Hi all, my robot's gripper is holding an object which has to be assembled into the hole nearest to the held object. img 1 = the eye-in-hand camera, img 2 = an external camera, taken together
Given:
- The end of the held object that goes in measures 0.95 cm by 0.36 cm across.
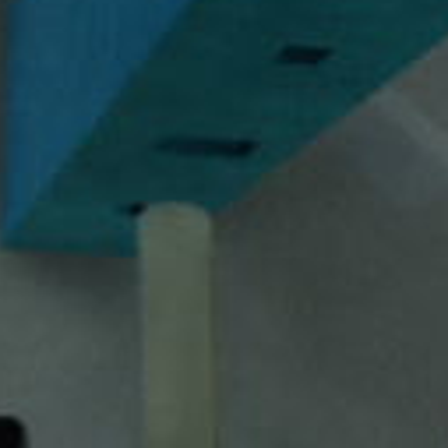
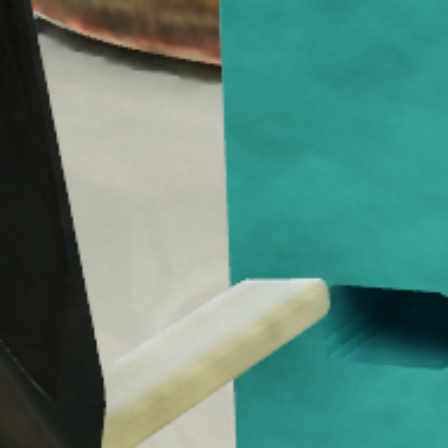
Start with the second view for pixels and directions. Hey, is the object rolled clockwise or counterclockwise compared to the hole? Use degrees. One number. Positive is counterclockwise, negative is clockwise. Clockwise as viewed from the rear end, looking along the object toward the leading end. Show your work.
Across its leading end, its midline runs from (288, 274) to (292, 312)
Matched to the hole, that would run from (289, 274) to (290, 312)
So it's rolled about 5° counterclockwise
=> +5
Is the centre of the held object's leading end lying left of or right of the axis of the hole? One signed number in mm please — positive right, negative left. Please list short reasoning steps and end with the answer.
Leading end at (290, 293), hole at (388, 327)
Gap along the axis ≈ 9.5 mm
Pushed straight in, it lands at (329, 267)
Its miss has a component of 58.2 px left
Scale that way ≈ 10.04 px/mm
Offset = 58.2 / 10.04 = 5.8 mm
=> -5.8
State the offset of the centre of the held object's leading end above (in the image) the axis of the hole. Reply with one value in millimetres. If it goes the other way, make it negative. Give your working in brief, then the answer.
Leading end at (290, 293), hole at (388, 327)
Gap along the axis ≈ 9.5 mm
Pushed straight in, it lands at (329, 267)
Its miss has a component of 54.4 px up in the image
Scale that way ≈ 10.35 px/mm
Offset = 54.4 / 10.35 = 5.3 mm
=> +5.3
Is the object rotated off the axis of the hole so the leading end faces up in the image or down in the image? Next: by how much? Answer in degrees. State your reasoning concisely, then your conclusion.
Leading end at (290, 293)
30 mm back along its center line: (157, 381)
If it were straight, that would be at (156, 383)
The difference has a component of 1.4 px up in the image
At about 11.11 px/mm, that's 1.4 / 11.11 = 0.1 mm
Its rear end leans asin(0.1 / 30) = 0° that way
=> 0°
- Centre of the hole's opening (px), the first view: (204, 146)
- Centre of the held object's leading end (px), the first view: (174, 204)
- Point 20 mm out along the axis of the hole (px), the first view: (206, 298)
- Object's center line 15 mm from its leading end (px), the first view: (176, 325)
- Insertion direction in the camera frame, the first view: [0.01, -0.93, 0.37]
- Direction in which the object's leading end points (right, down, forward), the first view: [0.01, -0.93, 0.37]
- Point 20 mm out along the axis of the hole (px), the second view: (305, 386)
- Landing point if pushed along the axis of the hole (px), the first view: (173, 131)
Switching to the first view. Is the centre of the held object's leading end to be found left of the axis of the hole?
Yes
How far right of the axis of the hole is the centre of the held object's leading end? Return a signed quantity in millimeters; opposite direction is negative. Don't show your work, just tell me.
-3.9
